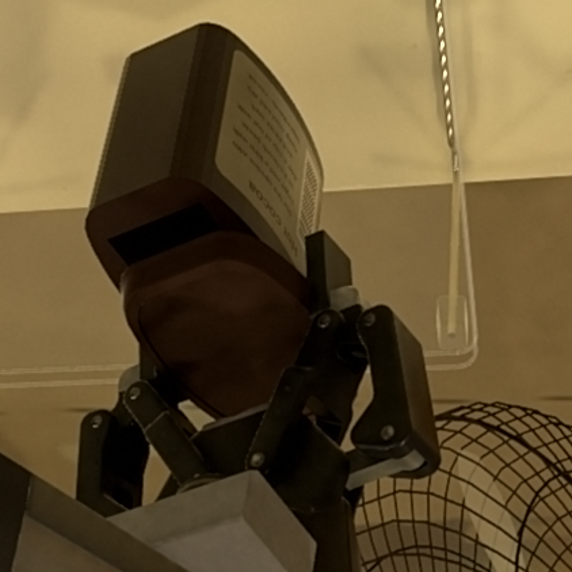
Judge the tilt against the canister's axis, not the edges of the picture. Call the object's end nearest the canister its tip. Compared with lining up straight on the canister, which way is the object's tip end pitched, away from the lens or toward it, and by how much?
Toward the lens, 4°

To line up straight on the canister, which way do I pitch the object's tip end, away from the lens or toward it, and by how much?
Away from the lens, 4°

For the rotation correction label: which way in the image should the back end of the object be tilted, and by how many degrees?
Left, 5°

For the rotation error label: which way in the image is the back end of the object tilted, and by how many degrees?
Right, 5°

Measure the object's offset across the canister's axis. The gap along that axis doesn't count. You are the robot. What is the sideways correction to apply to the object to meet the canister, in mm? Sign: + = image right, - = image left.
-20.2 mm

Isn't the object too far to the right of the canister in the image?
Yes
